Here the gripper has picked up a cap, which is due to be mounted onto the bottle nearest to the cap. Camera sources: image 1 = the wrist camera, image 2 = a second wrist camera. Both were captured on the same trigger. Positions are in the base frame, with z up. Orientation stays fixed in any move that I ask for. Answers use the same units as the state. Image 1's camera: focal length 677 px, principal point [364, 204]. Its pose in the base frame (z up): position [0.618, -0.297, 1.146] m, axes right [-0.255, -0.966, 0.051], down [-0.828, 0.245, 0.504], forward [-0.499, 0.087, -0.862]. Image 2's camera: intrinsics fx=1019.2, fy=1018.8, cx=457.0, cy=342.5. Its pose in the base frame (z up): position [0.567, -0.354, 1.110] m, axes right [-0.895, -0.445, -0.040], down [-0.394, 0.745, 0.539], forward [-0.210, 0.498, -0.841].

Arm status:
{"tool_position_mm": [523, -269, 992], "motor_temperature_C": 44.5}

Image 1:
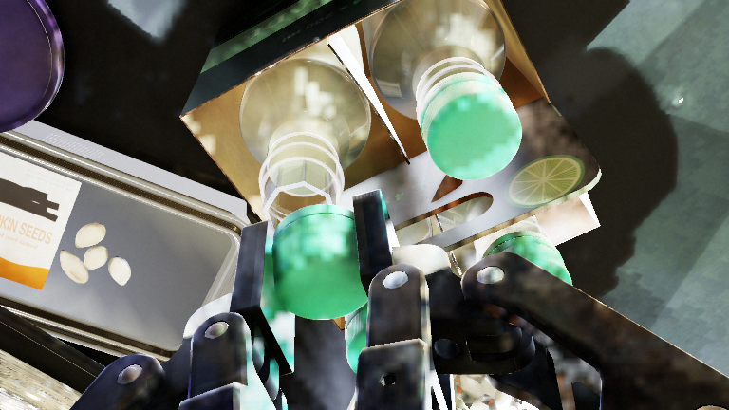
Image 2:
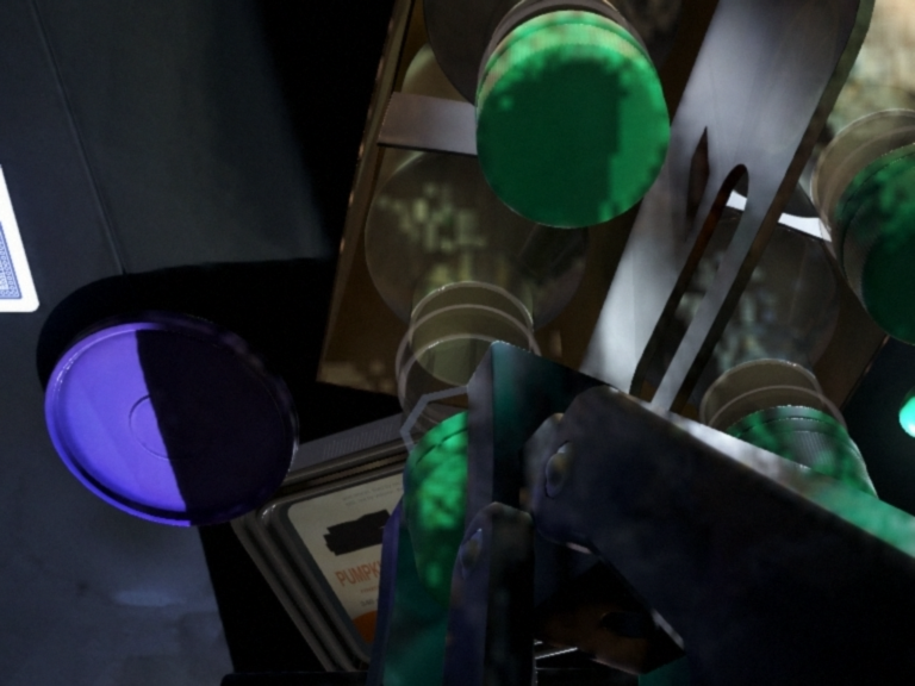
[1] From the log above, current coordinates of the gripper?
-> [523, -269, 992]
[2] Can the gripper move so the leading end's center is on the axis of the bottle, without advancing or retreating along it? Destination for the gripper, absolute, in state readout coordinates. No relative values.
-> [524, -263, 992]
